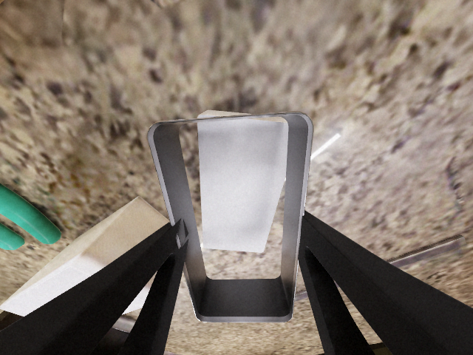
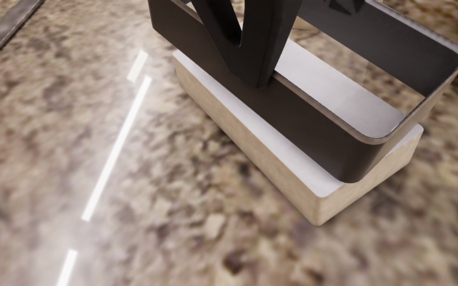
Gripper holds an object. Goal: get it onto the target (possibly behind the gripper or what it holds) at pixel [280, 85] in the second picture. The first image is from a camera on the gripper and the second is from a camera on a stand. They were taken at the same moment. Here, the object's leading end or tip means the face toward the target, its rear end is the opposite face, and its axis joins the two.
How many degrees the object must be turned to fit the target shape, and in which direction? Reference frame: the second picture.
9° clockwise
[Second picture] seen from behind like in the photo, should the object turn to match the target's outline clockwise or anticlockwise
clockwise
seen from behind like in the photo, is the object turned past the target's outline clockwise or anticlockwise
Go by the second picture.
anticlockwise
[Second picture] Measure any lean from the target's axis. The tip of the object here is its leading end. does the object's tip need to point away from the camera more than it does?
no
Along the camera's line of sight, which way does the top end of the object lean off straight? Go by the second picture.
Toward the camera
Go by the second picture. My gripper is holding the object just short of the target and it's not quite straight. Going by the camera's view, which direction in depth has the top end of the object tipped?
Toward the camera
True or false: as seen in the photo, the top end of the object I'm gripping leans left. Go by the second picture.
False
